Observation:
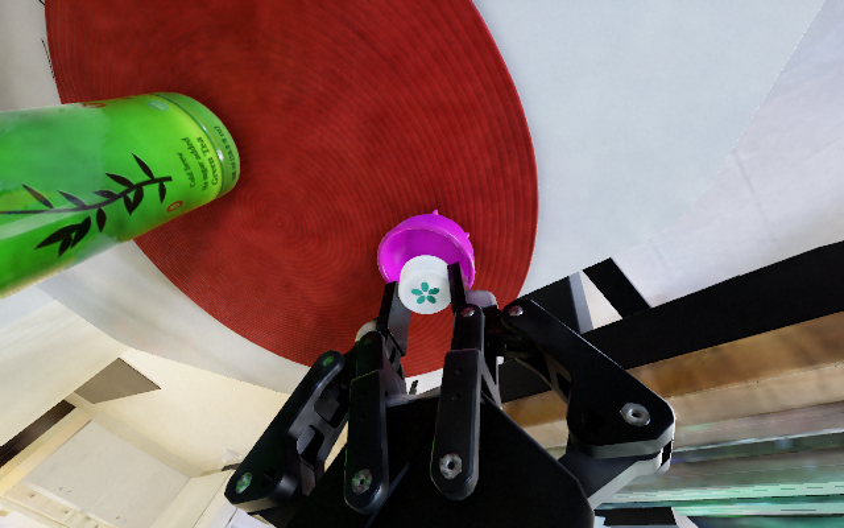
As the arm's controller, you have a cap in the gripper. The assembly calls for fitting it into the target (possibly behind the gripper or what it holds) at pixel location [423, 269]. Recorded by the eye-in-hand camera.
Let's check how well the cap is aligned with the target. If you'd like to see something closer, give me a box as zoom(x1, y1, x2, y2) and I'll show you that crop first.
zoom(340, 180, 540, 380)
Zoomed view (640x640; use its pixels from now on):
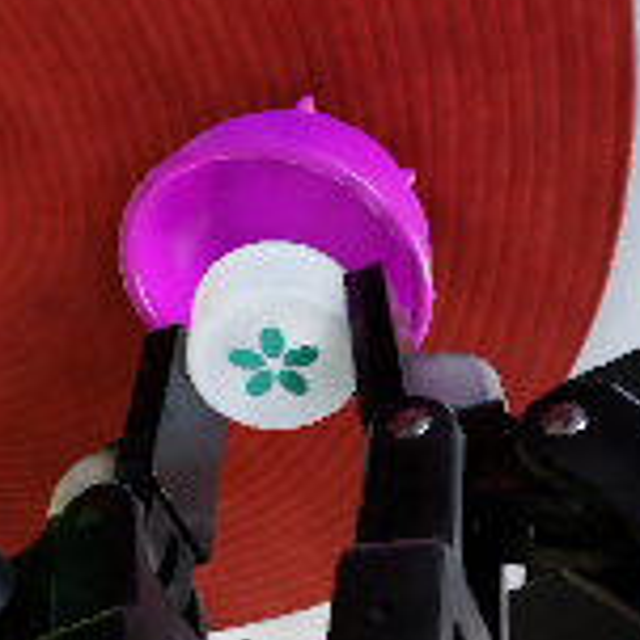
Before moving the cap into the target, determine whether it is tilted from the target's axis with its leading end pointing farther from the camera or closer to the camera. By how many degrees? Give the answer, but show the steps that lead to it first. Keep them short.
Leading end at (276, 310)
10 mm back along its center line: (275, 343)
If it were straight, that would be at (261, 344)
The difference has a component of 5.2 px closer to the camera
At about 4.36 px/mm, that's 5.2 / 4.36 = 1.2 mm
Its rear end leans asin(1.2 / 10) = 7° that way, so its leading end points farther from the camera
Answer: farther, 7 degrees
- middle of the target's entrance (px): (268, 286)
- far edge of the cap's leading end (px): (251, 371)
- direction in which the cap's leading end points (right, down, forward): [0.03, -0.53, 0.84]
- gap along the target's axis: 5.7 mm
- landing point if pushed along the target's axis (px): (284, 292)
